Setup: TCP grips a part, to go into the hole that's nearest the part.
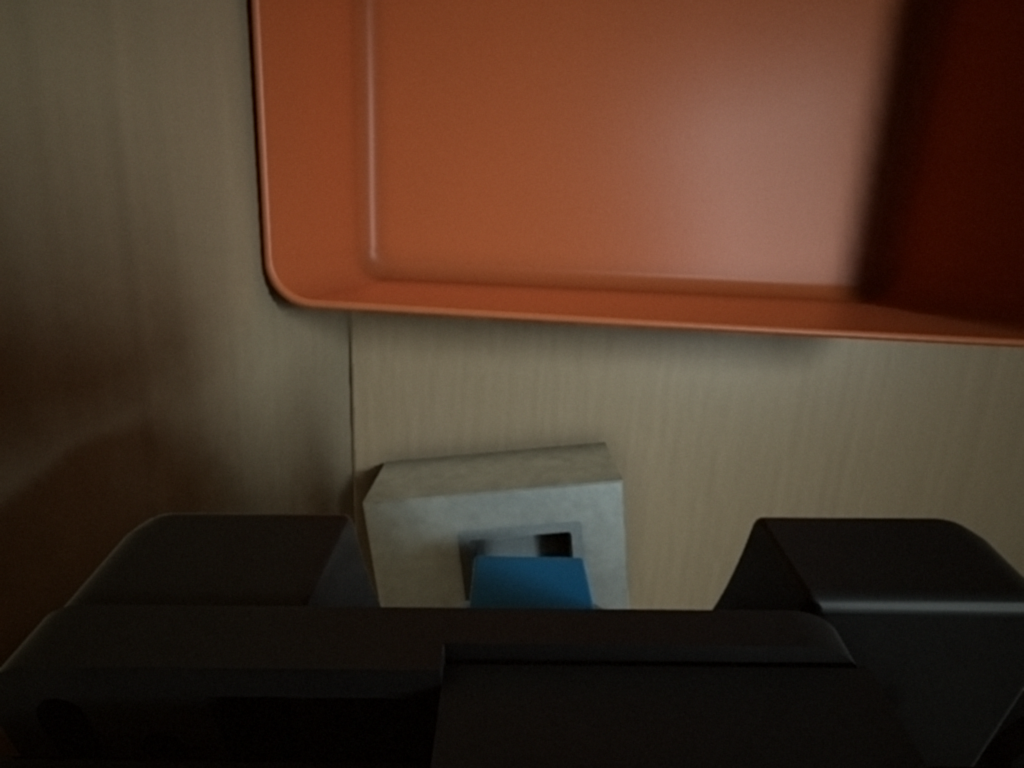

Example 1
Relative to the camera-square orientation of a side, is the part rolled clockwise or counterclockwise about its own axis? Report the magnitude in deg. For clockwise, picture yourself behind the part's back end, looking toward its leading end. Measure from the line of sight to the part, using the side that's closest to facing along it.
Clockwise, 4 degrees

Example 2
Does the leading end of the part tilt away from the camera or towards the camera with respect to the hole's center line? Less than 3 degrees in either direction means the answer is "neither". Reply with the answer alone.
neither

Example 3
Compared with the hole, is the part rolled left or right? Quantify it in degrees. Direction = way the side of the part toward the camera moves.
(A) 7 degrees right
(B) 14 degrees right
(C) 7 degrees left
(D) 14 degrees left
A

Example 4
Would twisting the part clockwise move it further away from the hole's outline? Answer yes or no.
Yes

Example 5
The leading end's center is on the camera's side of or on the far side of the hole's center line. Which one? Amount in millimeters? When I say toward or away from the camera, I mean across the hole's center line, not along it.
Camera's side, 9.2 mm

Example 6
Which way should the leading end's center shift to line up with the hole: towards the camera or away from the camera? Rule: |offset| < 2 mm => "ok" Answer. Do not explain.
Away

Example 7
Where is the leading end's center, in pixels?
(527,602)

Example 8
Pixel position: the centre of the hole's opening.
(524,580)

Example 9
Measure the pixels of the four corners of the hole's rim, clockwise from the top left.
(468,540), (571,531), (577,620), (479,628)

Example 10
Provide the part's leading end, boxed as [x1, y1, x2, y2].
[474, 554, 583, 648]

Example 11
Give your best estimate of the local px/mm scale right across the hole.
3.1

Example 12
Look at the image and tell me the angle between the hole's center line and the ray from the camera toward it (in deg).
33 degrees

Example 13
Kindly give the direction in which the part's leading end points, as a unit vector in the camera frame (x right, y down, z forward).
[0.00, -0.25, 0.97]

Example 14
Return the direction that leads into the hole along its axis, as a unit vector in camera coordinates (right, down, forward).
[0.00, -0.24, 0.97]

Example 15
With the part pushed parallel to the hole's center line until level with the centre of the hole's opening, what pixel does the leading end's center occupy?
(525,555)

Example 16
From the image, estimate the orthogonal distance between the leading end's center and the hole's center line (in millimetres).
9.2 mm
